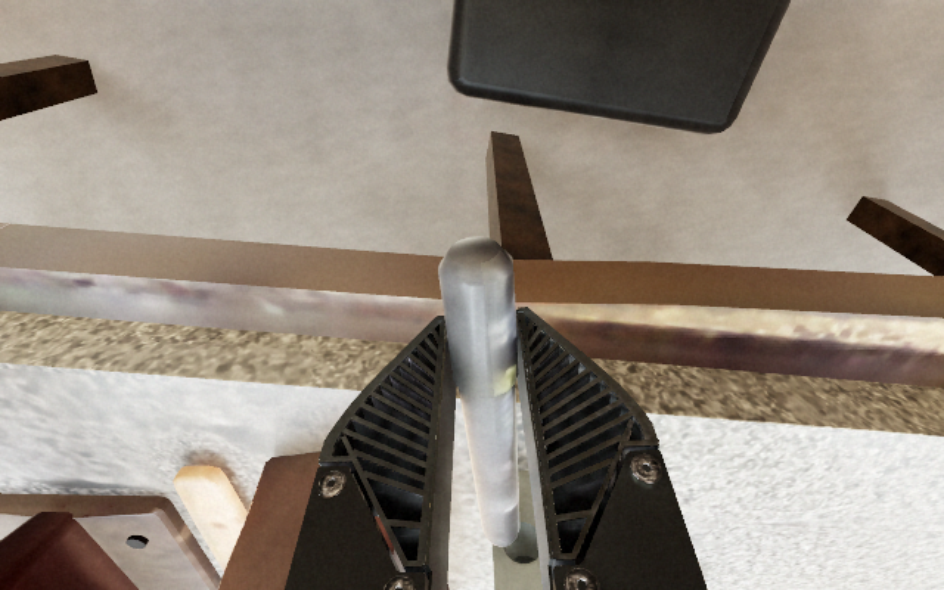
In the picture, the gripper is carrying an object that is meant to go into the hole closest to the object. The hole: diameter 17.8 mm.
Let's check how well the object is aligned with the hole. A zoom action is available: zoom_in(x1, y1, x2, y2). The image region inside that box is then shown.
zoom_in(390, 390, 570, 570)
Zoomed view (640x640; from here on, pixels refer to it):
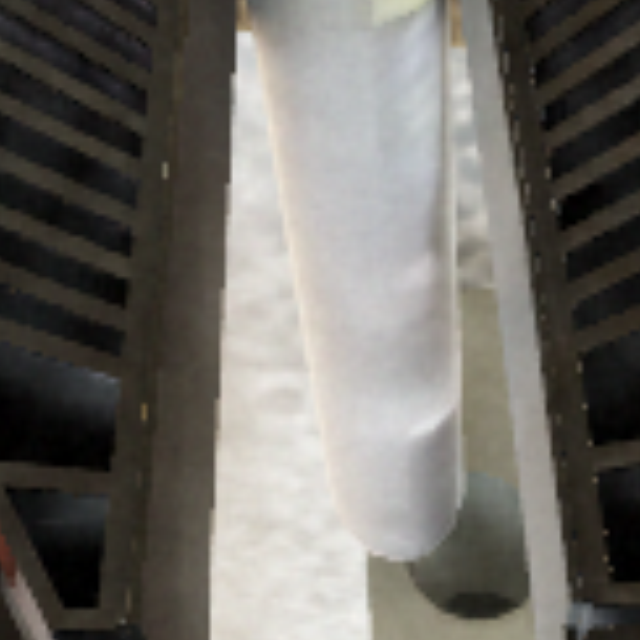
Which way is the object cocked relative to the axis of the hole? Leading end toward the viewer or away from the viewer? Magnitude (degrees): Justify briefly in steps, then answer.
If it were straight, the object would be seen about 28° from end-on
It's seen about 24° from end-on
Its rear end leans 28 - 24 = 4° toward the viewer, so its leading end points away from the viewer
Answer: 4° away
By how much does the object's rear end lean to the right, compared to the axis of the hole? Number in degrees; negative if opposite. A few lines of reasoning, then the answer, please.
Leading end at [398, 498]
50 mm back along its center line: [376, 272]
If it were straight, that would be at [370, 243]
The difference has a component of 4.0 px to the right
At about 9.85 px/mm, that's 4.0 / 9.85 = 0.4 mm
Its rear end leans asin(0.4 / 50) = 0° that way
Answer: 0
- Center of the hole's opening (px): [474, 544]
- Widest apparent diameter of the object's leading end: 127 px
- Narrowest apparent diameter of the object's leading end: 119 px
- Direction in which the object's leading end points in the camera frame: [0.09, 0.78, 0.62]
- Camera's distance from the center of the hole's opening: 22.7 cm
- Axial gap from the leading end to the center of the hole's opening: 11.9 mm
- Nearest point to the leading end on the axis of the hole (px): [471, 493]
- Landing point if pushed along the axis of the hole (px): [403, 548]
